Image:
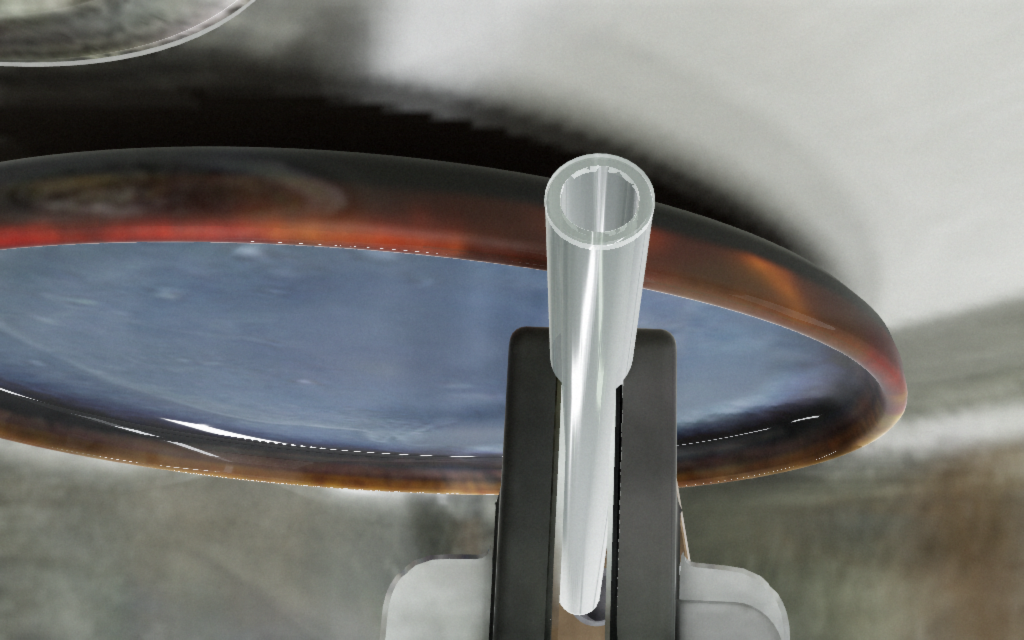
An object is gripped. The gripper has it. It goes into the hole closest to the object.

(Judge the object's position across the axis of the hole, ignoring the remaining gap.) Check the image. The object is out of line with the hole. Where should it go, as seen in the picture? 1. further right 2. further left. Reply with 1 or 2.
1
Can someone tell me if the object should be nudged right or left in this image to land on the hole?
It should be nudged right.
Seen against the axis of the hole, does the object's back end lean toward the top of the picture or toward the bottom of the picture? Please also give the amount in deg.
up, 9°
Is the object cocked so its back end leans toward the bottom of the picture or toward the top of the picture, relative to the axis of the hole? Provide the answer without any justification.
up
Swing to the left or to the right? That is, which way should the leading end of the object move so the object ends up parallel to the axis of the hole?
right
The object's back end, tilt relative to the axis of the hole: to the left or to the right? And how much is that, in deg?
right, 9°
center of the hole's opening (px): [595, 596]
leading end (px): [578, 593]
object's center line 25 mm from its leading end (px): [580, 567]
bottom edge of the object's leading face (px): [579, 615]
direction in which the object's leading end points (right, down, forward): [0.05, 0.46, 0.89]
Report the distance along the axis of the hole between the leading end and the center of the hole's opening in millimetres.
Can't tell exactly when looking along the axis: roughly 0 to 23 mm. A side view would settle it.
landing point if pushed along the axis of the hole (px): [583, 595]
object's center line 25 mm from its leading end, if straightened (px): [562, 587]
